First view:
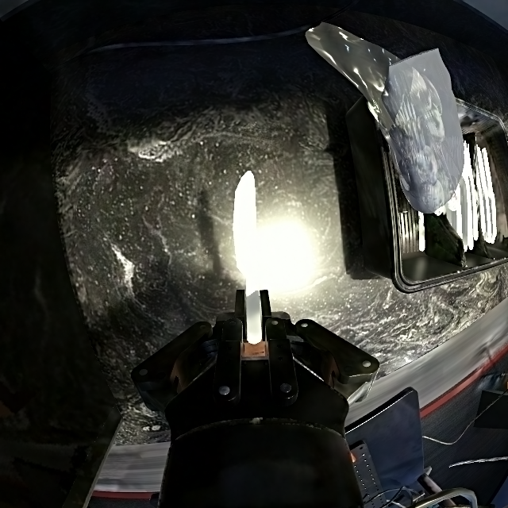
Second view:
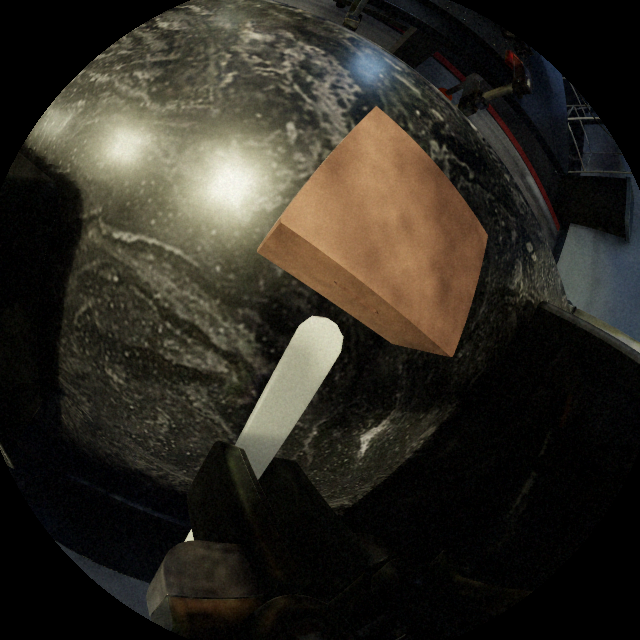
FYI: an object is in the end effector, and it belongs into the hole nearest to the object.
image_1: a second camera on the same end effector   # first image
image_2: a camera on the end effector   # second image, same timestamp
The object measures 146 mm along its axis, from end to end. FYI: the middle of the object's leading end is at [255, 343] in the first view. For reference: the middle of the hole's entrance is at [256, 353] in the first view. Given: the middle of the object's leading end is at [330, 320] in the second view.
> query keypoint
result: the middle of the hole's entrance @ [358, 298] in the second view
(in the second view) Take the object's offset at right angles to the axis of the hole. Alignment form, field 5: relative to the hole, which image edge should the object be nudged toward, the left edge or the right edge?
Right edge
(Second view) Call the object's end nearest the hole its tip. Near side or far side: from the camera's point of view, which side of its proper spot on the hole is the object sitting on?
Far side
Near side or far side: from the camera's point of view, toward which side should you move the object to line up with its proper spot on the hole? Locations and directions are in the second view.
Near side
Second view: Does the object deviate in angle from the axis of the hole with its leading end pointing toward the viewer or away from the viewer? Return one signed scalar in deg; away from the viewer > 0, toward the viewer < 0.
0
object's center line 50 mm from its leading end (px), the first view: [251, 297]
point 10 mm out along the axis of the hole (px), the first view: [256, 345]
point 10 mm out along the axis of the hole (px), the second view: [337, 338]
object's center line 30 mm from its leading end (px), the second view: [271, 427]
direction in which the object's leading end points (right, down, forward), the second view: [0.48, -0.87, 0.14]
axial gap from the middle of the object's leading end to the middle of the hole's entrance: 6.4 mm
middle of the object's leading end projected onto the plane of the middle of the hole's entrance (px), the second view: [342, 298]
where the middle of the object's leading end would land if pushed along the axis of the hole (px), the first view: [255, 348]
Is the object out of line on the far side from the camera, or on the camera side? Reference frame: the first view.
On the far side from the camera, 6.7 mm.
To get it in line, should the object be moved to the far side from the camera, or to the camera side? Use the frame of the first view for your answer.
To the camera side, 6.7 mm.
